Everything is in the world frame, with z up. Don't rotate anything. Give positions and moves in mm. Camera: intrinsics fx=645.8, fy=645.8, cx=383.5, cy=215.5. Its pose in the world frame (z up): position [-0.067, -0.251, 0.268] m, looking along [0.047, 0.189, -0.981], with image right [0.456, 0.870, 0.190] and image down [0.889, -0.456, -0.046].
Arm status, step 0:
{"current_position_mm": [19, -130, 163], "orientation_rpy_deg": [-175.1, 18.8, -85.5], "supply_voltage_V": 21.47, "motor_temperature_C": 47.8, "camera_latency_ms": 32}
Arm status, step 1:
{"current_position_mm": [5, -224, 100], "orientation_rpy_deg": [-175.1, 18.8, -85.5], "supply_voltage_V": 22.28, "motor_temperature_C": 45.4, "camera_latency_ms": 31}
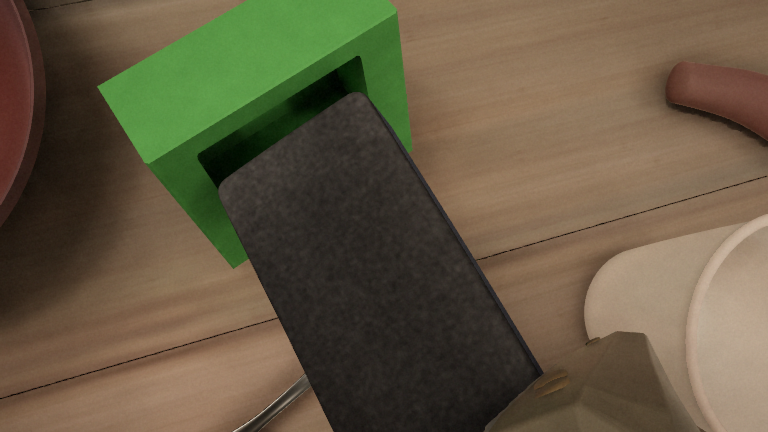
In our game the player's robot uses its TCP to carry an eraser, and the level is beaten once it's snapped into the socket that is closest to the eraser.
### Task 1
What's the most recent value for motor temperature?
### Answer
45.4 C
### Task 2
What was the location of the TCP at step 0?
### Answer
[19, -130, 163]
